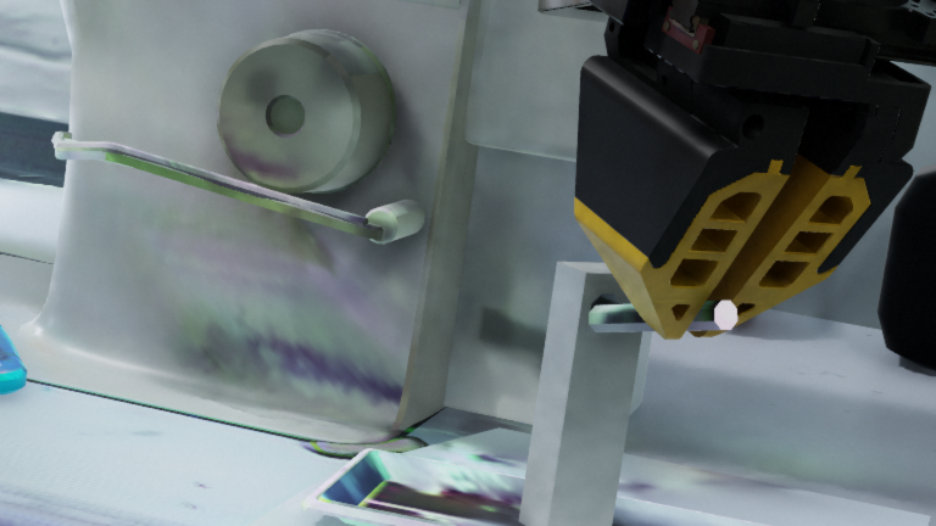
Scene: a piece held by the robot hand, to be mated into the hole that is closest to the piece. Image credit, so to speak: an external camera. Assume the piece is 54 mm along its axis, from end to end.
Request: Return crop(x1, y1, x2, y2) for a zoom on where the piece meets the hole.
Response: crop(540, 250, 670, 380)
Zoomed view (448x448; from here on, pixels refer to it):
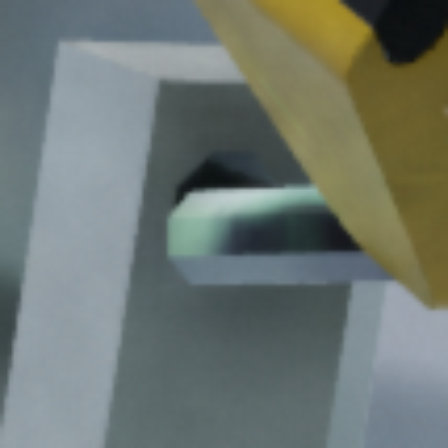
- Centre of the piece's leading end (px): [206, 238]
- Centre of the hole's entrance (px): [225, 213]
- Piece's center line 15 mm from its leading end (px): [317, 234]
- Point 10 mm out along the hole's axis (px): [297, 243]
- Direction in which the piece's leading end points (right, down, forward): [-0.52, 0.04, 0.85]
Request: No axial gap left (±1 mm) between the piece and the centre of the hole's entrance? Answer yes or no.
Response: No
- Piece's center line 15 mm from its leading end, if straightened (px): [316, 284]
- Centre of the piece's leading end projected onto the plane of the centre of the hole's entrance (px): [177, 226]
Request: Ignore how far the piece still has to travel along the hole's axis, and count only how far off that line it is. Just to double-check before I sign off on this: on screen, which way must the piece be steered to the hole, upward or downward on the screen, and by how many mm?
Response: Upward, 2.4 mm
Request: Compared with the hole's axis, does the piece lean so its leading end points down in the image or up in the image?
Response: Down
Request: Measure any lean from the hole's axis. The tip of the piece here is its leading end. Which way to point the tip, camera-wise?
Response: Toward the camera.
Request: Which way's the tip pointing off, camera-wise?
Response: Away from the camera.
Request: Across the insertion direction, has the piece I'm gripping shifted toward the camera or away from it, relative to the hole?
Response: It has shifted toward the camera.
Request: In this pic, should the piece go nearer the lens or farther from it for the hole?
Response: Farther
